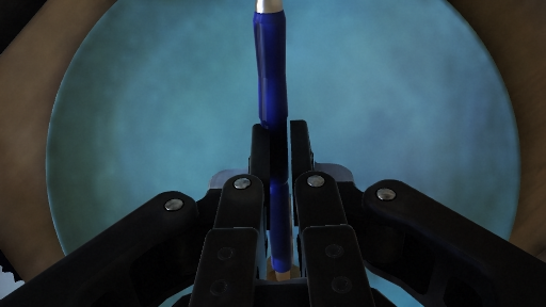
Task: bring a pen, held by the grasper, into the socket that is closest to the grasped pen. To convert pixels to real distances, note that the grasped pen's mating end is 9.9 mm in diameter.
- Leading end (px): [283, 278]
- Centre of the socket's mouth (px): [278, 278]
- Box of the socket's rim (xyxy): [266, 269, 290, 287]
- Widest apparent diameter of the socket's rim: 24 px
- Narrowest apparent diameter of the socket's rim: 19 px
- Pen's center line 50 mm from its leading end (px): [278, 196]
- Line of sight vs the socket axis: 41°
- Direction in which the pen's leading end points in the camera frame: [0.05, 0.85, 0.52]
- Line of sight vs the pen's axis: 41°
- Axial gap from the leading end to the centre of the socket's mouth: 0.20 cm
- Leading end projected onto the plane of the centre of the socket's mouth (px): [283, 280]
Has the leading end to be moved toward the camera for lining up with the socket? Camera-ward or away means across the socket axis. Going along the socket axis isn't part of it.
No
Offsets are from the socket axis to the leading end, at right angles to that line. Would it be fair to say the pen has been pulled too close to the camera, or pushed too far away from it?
pulled
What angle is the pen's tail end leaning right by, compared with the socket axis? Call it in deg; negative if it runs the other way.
0
